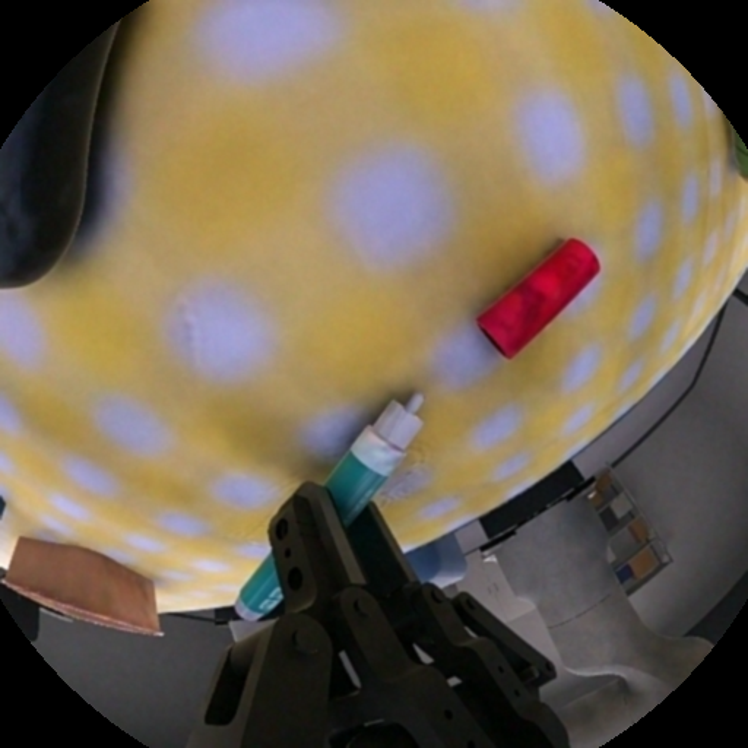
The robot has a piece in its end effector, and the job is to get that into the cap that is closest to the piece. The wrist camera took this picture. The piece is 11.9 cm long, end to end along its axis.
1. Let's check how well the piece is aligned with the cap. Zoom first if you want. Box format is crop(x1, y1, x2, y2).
crop(310, 300, 590, 580)
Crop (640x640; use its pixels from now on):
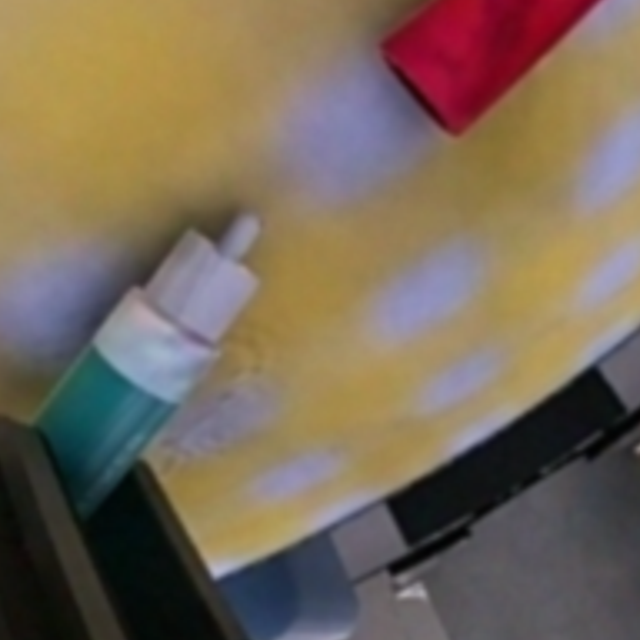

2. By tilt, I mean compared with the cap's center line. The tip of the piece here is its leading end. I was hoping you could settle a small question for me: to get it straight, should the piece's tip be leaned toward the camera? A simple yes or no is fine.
Yes

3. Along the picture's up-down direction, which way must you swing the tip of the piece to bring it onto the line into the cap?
Downward

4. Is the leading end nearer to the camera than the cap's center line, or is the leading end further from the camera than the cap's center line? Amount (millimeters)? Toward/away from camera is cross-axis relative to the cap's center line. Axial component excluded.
Hard to tell from this view: probably between 18.0 mm nearer and 4.0 mm further. I'd look again from closer, or from another side.
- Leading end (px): (257, 212)
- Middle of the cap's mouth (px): (416, 92)
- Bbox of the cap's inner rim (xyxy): [382, 53, 449, 131]
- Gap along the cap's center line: 27.0 mm
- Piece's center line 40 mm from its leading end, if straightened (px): (61, 370)
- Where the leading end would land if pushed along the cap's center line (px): (407, 82)
